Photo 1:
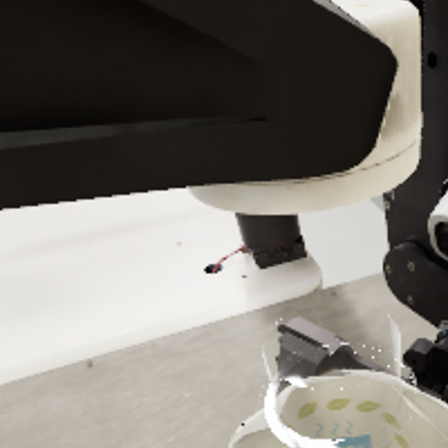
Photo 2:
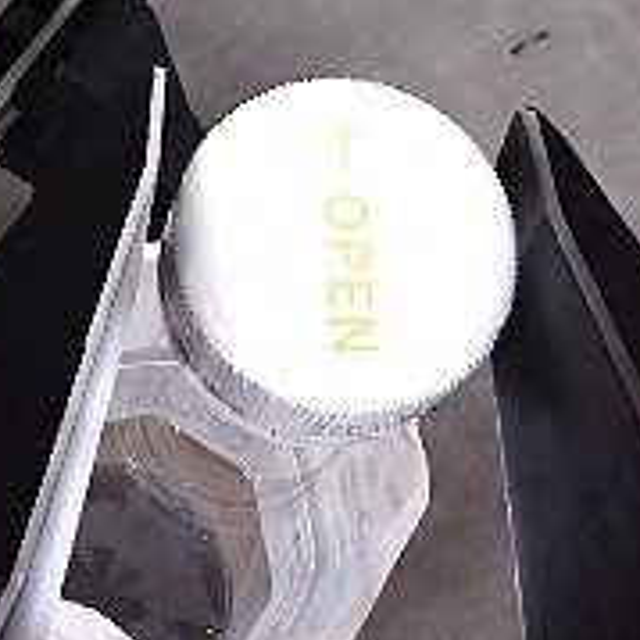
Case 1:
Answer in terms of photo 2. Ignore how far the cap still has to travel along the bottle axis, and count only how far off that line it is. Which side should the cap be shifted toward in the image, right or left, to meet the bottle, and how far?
Right, 1 mm
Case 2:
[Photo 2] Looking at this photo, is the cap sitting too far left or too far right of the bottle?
It's sitting too far left.
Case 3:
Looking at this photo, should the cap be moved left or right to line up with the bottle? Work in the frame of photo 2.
It should be moved right.
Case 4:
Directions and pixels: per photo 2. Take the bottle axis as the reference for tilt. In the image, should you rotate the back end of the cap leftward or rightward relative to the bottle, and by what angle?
Rightward, 2°
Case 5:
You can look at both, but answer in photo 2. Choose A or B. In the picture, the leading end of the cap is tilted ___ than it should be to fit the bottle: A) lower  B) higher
B
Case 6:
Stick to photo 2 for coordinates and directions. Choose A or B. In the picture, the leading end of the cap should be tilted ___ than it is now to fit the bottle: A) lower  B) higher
A
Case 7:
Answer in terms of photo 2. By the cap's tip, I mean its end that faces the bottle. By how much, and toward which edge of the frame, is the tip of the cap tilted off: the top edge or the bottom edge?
2° toward the top edge
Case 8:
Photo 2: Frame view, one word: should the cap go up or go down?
up
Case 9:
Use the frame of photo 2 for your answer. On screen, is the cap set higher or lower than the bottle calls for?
lower
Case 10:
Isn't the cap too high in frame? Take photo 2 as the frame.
No
